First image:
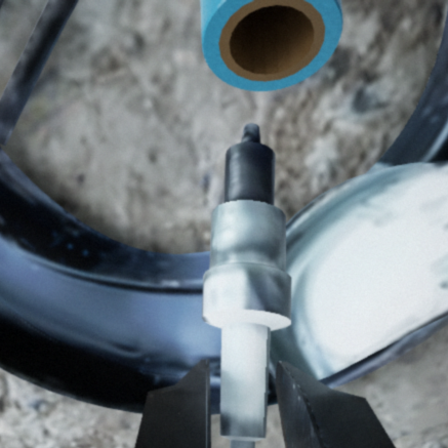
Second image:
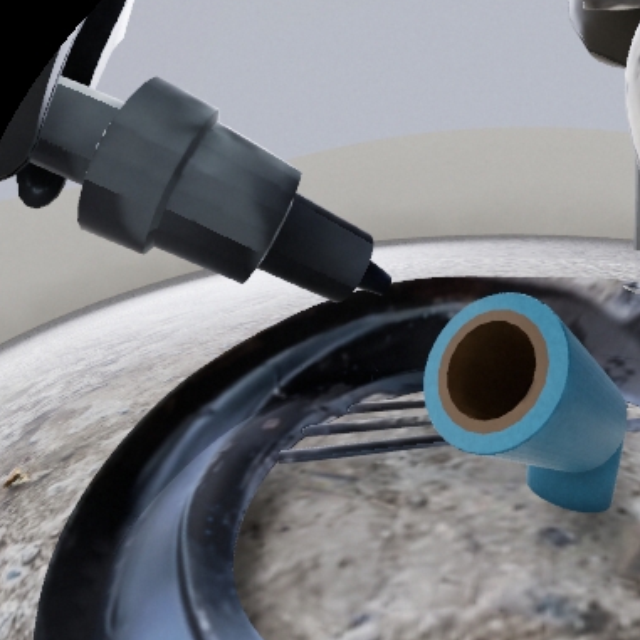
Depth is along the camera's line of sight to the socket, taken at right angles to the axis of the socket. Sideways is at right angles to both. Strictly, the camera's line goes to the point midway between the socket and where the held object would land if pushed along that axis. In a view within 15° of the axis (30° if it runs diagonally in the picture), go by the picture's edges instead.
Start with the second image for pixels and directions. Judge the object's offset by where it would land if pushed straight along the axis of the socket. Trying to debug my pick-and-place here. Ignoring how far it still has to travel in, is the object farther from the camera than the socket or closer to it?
Farther
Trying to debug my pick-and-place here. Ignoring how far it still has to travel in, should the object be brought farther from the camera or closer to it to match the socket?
Closer
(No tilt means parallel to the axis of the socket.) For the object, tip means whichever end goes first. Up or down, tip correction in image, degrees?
Down 3°
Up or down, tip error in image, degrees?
Up 3°
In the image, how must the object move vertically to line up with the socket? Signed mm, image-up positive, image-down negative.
-3.5 mm
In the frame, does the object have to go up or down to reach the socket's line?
It has to go down in the frame.
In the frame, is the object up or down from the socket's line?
It's up from the line in the frame.
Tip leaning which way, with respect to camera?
Toward the camera.
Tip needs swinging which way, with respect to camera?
Away from the camera.
